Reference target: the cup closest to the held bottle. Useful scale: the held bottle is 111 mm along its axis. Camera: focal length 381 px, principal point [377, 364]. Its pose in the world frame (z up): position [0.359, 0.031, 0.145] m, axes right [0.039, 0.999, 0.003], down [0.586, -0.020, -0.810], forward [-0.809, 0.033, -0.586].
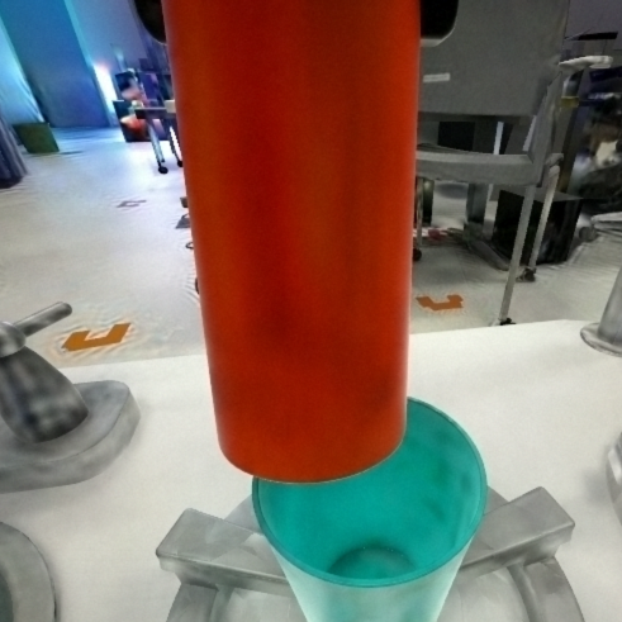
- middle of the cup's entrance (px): [370, 465]
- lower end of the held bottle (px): [315, 429]
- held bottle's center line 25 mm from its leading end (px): [309, 305]
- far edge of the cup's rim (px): [360, 394]
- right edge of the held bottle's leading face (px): [403, 424]
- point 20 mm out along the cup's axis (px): [369, 393]
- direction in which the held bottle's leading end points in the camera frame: [-0.02, 0.93, 0.36]
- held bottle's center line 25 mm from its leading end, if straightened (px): [301, 318]
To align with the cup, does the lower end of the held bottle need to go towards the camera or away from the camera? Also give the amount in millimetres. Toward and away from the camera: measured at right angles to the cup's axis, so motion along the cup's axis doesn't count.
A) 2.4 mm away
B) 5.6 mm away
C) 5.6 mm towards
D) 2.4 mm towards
D
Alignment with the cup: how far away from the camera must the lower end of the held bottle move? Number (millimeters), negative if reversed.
-2.4
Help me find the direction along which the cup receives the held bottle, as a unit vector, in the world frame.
[0.00, 0.00, -1.00]
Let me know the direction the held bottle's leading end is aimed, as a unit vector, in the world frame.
[0.25, -0.02, -0.97]
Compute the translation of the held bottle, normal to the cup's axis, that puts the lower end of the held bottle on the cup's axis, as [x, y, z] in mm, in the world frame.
[1.4, 10.8, 0.0]
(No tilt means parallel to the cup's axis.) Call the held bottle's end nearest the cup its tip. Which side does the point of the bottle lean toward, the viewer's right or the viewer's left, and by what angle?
The viewer's left, 2.6°
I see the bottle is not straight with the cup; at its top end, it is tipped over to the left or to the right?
It is tipped to the right.
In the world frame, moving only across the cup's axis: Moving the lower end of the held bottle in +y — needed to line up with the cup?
yes
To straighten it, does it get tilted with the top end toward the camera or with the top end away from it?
Top toward
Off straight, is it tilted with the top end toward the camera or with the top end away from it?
Top away
